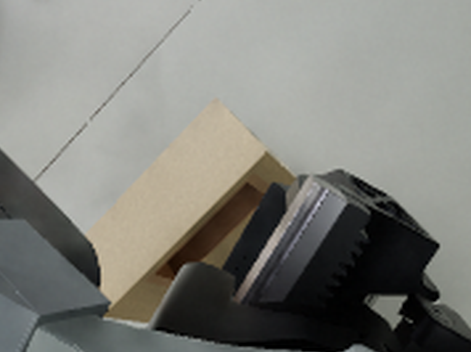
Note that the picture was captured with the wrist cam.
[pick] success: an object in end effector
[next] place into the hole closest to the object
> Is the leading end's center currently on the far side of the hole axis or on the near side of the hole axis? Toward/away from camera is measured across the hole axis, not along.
Near side

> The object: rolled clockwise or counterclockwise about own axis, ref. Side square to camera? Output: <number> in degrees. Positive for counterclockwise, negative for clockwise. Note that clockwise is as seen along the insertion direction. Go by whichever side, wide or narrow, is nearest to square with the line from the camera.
21

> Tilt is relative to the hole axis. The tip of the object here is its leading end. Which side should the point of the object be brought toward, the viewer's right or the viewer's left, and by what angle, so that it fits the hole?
The viewer's right, 12°

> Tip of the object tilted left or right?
Left

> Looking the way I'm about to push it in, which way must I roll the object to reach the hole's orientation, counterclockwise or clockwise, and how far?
Clockwise, 13°.

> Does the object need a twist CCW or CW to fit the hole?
It needs a 13° twist CW.

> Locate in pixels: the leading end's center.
(243, 252)

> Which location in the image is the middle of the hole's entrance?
(211, 234)

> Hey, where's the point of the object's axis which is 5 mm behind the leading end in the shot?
(254, 261)

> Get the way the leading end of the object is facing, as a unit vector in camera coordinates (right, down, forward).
[-0.71, -0.56, 0.42]

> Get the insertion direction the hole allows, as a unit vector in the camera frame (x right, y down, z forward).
[-0.55, -0.68, 0.49]

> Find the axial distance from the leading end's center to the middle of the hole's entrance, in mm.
33 mm

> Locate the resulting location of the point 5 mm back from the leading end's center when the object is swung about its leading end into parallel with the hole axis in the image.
(251, 263)

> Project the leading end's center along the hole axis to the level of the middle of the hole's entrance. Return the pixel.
(196, 191)

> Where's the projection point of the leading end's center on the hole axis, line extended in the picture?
(253, 291)
